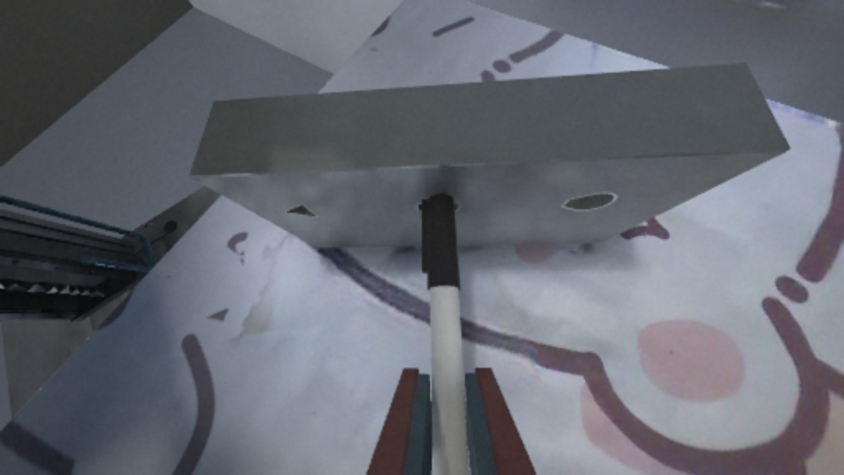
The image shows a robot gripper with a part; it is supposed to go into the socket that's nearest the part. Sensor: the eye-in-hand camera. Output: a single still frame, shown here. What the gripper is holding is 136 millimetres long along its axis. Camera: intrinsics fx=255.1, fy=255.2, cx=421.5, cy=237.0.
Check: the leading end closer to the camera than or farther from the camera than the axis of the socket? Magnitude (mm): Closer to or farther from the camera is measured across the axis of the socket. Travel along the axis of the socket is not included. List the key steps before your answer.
Leading end at [437, 199], socket at [438, 207]
Gap along the axis ≈ 1.9 mm
Pushed straight in, it lands at [437, 194]
Its miss has a component of 12.1 px closer to the camera
Scale that way ≈ 1.1 px/mm
Offset = 12.1 / 1.1 = 11.0 mm
Answer: closer, 11.0 mm
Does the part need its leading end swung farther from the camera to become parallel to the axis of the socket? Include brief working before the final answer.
If it were straight, the part would be seen about 64° from end-on
It's seen about 58° from end-on
Its back end leans 64 - 58 = 6° closer to the camera, so its leading end points farther from the camera
Answer: no
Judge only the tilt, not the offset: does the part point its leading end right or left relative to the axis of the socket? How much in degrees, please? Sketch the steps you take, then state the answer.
Leading end at [437, 199]
50 mm back along its center line: [442, 342]
If it were straight, that would be at [439, 341]
The difference has a component of 2.8 px right
At about 3.24 px/mm, that's 2.8 / 3.24 = 0.9 mm
Its back end leans asin(0.9 / 50) = 1° that way, so its leading end points left
Answer: left, 1 deg
